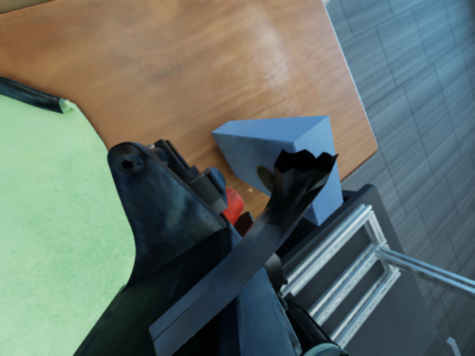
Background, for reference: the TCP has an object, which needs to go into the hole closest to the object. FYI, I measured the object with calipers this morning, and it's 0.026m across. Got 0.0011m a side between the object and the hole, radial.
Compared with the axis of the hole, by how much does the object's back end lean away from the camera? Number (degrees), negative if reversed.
-0.6

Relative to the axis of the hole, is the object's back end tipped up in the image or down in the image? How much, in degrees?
0.9° down

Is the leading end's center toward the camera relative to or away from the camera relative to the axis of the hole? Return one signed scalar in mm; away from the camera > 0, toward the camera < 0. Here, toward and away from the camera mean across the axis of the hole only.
-6.6

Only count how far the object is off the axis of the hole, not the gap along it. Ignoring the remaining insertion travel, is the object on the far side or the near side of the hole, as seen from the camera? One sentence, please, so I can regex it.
It is on the near side.

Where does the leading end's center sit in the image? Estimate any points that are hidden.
[238, 195]

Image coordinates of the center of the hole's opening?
[270, 182]

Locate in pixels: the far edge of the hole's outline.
[264, 185]

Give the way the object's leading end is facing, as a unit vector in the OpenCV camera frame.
[0.77, -0.59, 0.24]

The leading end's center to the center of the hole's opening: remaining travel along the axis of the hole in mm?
26.2 mm

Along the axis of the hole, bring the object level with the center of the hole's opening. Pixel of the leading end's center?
[267, 173]
